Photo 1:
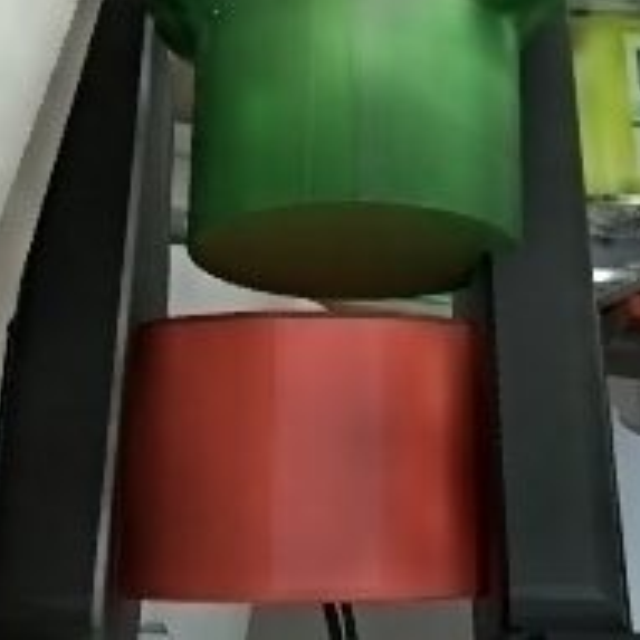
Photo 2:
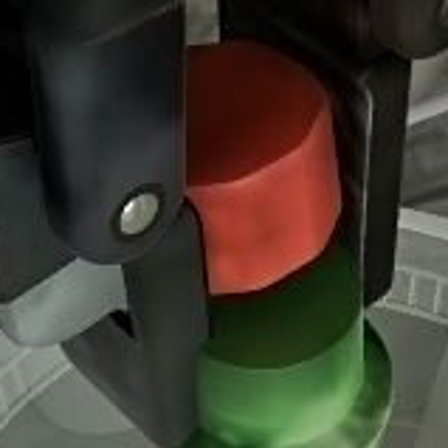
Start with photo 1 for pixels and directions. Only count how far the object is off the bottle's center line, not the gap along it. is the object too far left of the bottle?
yes

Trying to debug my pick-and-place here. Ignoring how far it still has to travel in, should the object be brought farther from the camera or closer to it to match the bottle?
Closer

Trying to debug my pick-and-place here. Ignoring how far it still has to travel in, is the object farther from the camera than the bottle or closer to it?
Farther

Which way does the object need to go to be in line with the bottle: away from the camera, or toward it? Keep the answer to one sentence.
It needs to go toward the camera.

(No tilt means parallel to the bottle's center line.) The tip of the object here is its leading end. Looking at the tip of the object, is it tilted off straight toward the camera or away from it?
Toward

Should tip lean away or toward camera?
away

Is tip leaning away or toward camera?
toward
